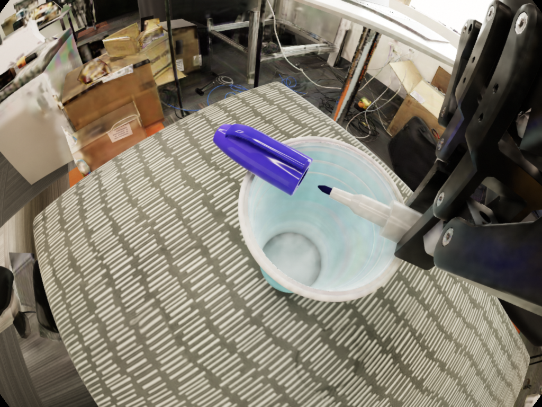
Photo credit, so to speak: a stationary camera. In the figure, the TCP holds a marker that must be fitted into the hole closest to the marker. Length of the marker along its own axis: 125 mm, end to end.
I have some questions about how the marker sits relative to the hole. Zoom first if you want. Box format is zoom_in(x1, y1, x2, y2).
zoom_in(270, 140, 370, 240)
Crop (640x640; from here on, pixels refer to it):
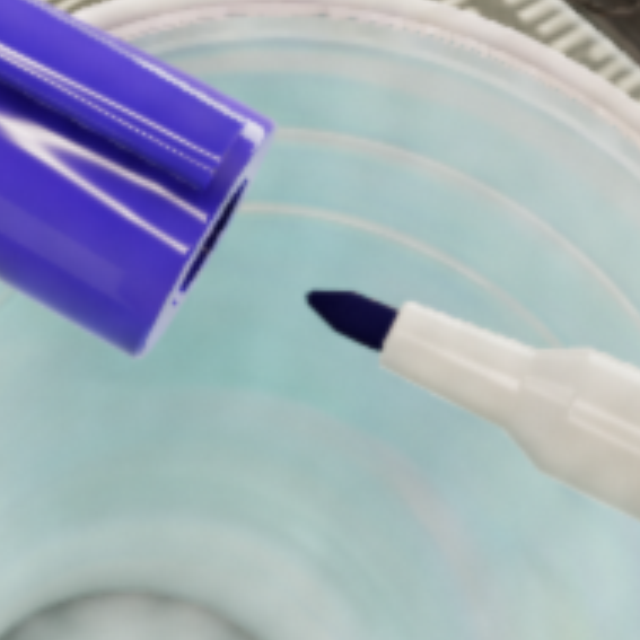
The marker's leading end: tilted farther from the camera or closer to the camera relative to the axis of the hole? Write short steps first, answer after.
If it were straight, the marker would be seen about 90° from end-on
It's seen about 82° from end-on
Its back end leans 90 - 82 = 8° closer to the camera, so its leading end points farther from the camera
Answer: Farther
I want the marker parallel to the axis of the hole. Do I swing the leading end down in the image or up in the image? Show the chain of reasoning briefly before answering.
Leading end at (305, 294)
20 mm back along its center line: (536, 395)
If it were straight, that would be at (520, 420)
The difference has a component of 28.4 px up in the image
At about 12.71 px/mm, that's 28.4 / 12.71 = 2.2 mm
Its back end leans asin(2.2 / 20) = 6° that way, so its leading end points down in the image
Answer: Up
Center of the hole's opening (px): (209, 238)
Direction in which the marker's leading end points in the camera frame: [-0.87, -0.40, 0.29]
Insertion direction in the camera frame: [-0.86, -0.50, 0.14]
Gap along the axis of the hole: 8.3 mm
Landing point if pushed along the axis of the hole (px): (213, 243)
